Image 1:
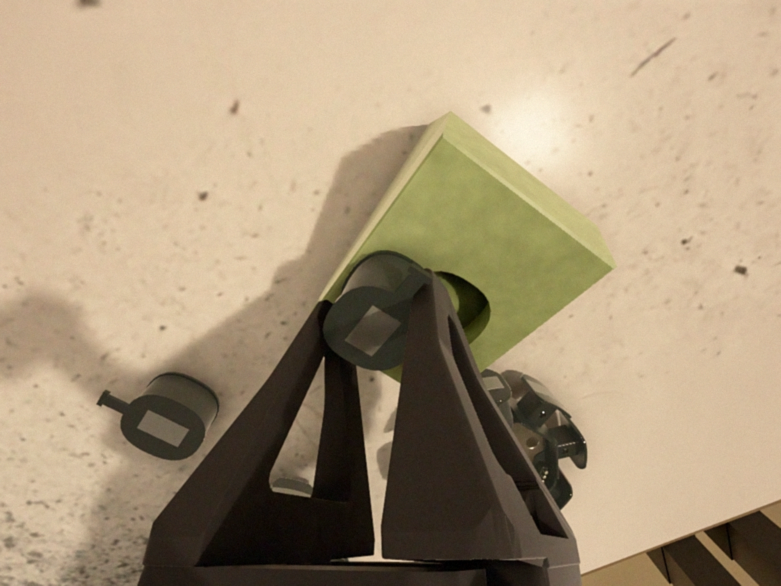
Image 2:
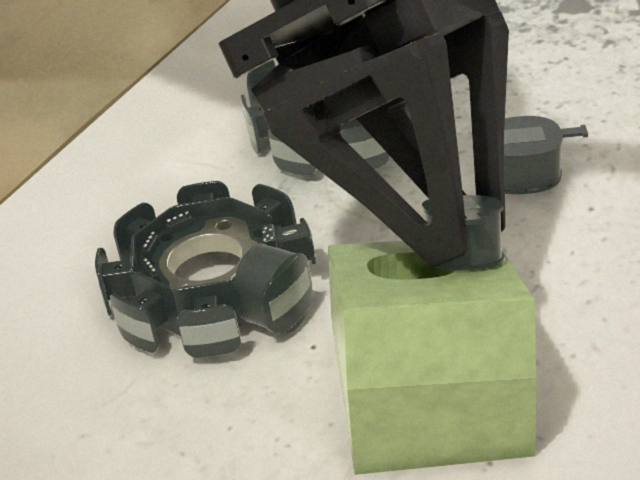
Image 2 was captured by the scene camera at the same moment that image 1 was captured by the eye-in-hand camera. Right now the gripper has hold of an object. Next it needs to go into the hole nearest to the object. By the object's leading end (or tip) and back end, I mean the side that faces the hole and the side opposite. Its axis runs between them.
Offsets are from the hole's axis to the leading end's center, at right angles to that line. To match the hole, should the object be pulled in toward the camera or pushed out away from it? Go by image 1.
Pushed out
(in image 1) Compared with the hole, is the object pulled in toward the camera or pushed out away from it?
Pulled in
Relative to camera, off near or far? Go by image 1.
Near
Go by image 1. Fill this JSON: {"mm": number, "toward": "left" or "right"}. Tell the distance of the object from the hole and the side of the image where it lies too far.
{"mm": 19, "toward": "left"}
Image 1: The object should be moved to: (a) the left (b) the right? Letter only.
b
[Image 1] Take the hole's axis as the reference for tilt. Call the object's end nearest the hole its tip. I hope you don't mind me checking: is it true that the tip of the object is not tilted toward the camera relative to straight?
No
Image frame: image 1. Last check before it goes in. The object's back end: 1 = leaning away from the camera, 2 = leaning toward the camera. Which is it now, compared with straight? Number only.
1
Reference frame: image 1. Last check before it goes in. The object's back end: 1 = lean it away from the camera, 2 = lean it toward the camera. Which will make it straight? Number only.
2
